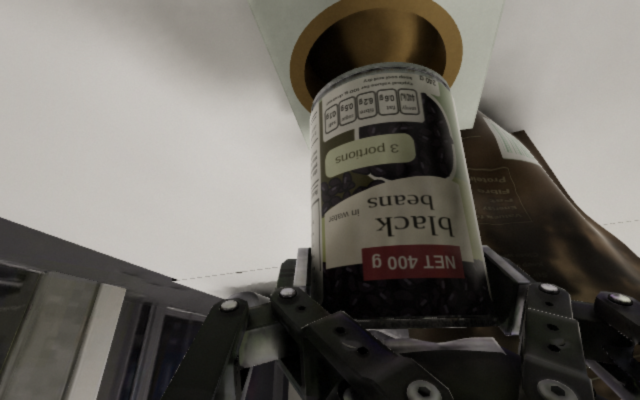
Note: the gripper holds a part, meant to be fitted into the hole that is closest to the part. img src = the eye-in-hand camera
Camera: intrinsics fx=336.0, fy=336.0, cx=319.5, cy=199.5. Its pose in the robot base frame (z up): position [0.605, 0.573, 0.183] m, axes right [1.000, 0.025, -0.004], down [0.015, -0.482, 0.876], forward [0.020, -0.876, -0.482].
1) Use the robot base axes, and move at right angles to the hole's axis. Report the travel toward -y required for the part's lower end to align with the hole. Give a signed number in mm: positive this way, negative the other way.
-6
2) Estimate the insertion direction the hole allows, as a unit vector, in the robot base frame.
[0.00, 0.00, -1.00]
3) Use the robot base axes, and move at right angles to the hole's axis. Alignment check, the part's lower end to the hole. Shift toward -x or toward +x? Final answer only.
-x
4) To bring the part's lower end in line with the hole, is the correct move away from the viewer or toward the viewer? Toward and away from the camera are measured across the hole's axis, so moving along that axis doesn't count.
Toward
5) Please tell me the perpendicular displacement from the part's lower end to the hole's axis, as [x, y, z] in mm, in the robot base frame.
[-2.4, 5.9, 0.0]
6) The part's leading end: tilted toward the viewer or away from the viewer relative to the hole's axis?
Toward
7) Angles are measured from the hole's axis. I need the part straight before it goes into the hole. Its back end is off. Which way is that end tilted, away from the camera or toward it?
Away from the camera.
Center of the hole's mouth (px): (373, 75)
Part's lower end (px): (378, 111)
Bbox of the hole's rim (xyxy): [304, 7, 446, 122]
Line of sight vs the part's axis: 56°
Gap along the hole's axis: 20 mm
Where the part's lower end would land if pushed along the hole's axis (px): (375, 84)
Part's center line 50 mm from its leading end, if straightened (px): (387, 193)
